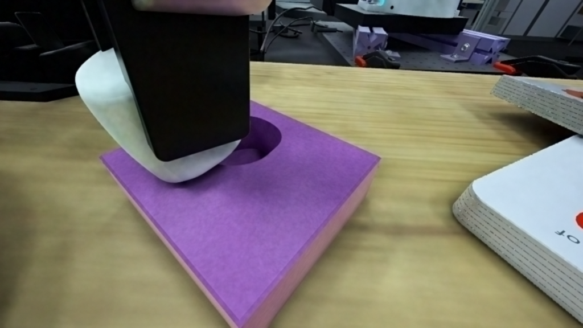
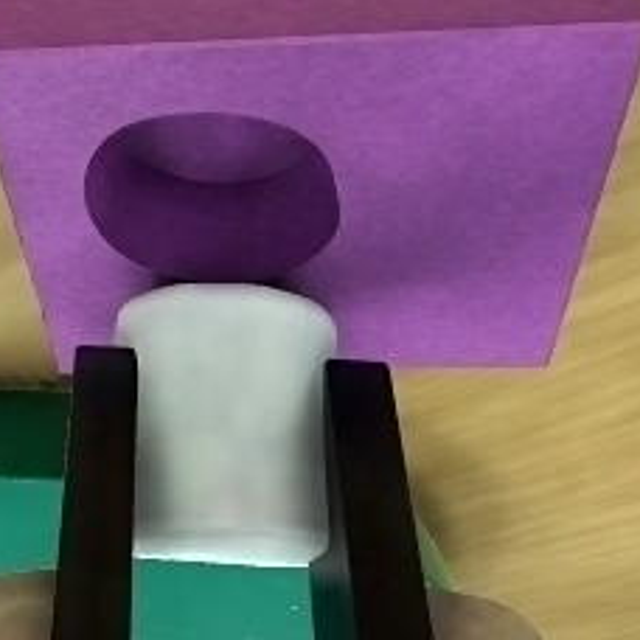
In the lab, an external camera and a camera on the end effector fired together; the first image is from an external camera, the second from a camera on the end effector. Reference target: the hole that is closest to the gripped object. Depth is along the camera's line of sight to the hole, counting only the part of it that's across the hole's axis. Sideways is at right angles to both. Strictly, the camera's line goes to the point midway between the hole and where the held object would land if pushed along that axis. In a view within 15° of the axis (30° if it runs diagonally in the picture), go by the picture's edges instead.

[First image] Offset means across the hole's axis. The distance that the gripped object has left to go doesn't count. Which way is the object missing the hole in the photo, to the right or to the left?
It's missing it to the left.

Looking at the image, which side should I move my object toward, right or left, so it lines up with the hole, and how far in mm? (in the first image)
Right, 13.0 mm

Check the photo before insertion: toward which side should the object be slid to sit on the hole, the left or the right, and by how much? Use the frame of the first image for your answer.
The right, 13.0 mm

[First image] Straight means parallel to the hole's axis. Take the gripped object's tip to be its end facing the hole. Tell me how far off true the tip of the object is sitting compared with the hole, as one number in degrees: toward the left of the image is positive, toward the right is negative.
-15°

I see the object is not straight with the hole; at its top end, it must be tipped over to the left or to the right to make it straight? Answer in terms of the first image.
It must be tipped to the right.

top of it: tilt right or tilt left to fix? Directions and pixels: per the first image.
right

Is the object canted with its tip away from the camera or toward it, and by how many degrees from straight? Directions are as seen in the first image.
Tip away from the camera, 7°

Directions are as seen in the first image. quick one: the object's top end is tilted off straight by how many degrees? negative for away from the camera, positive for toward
+7°

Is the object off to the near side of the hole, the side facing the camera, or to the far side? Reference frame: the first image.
near
